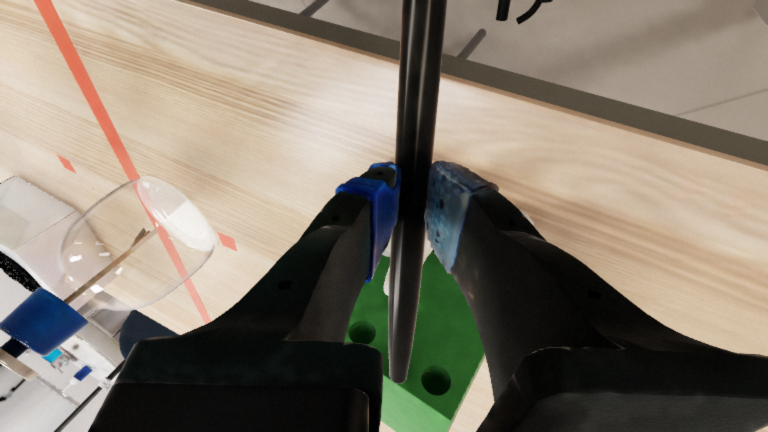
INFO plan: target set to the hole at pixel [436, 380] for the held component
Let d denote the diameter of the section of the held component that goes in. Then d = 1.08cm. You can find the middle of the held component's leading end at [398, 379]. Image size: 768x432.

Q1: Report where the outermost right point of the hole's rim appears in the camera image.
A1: [451, 383]
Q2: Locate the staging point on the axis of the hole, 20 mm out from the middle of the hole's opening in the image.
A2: [441, 360]
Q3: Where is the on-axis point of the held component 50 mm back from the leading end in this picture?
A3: [405, 278]
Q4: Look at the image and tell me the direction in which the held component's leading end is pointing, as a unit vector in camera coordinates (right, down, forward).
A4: [-0.03, 0.90, 0.43]
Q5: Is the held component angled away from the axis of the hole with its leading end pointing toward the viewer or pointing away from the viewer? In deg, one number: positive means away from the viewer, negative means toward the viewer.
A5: -18
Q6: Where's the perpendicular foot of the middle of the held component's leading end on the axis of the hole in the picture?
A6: [440, 366]
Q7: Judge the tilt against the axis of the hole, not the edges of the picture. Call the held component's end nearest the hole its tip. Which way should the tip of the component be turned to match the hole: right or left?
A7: Left
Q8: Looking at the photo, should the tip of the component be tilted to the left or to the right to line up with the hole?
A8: To the left.
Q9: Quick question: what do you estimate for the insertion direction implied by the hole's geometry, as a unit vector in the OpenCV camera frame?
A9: [-0.02, 0.72, 0.70]
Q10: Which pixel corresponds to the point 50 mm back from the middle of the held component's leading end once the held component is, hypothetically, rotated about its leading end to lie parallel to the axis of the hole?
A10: [404, 314]
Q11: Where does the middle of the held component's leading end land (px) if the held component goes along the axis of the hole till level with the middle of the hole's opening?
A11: [396, 392]
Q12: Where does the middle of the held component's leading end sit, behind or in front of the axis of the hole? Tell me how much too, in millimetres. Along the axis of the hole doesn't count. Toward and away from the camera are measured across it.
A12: in front, 9.9 mm
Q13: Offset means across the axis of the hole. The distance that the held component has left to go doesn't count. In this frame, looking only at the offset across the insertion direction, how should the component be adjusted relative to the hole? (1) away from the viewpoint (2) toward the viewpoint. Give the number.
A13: 1
